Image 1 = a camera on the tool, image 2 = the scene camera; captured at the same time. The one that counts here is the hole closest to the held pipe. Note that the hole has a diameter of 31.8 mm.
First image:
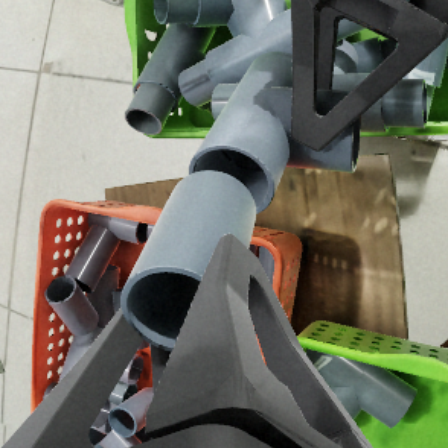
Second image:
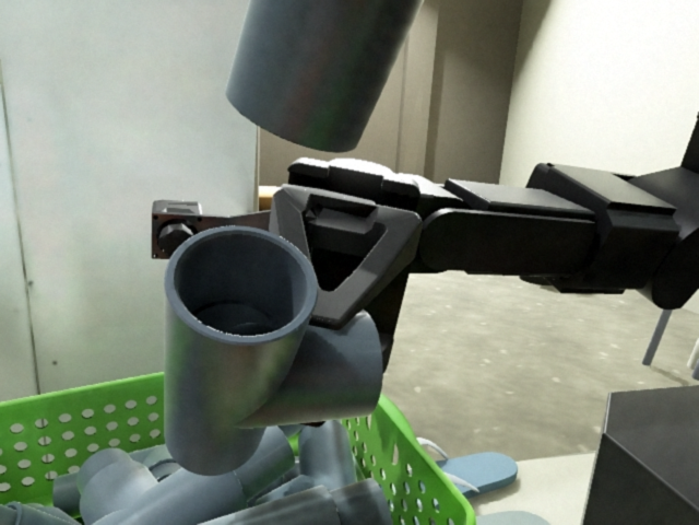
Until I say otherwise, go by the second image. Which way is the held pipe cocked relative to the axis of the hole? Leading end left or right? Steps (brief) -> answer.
Leading end at (294, 116)
20 mm back along its center line: (328, 23)
If it were straight, that would be at (315, 25)
The difference has a component of 12.7 px right
At about 5.24 px/mm, that's 12.7 / 5.24 = 2.4 mm
Its rear end leans asin(2.4 / 20) = 7° that way, so its leading end points left
=> Left
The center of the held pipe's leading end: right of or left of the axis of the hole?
Right
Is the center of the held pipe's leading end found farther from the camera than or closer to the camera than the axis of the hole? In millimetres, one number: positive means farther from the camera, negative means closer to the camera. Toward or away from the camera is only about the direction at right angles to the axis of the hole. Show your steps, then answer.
The second image: leading end at (294, 116), hole at (245, 278)
The first image: leading end at (212, 209), hole at (230, 182)
Let g be the gap along the axis, d the offset away from the second image's camera, and s the offset to the right in the second image
s ≈ 2.9 mm
In the second image it looks 37.1 mm out along the axis: 0.63 g + 0.78 d - 0.02 s = 37.1
In the first image it looks 11.3 mm out along the axis: 0.66 g - 0.73 d - 0.18 s = 11.3
Solving: g = 37.3 mm, d = 17.5 mm
=> 17.5
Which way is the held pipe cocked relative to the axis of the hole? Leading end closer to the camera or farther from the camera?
Closer
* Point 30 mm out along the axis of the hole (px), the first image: (207, 229)
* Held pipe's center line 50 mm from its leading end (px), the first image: (180, 298)
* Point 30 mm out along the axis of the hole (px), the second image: (264, 187)
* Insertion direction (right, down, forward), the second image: [-0.29, 0.65, 0.71]
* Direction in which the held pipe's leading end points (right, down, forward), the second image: [-0.40, 0.76, 0.52]
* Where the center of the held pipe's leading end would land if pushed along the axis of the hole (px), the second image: (267, 233)
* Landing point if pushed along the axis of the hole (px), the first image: (242, 151)
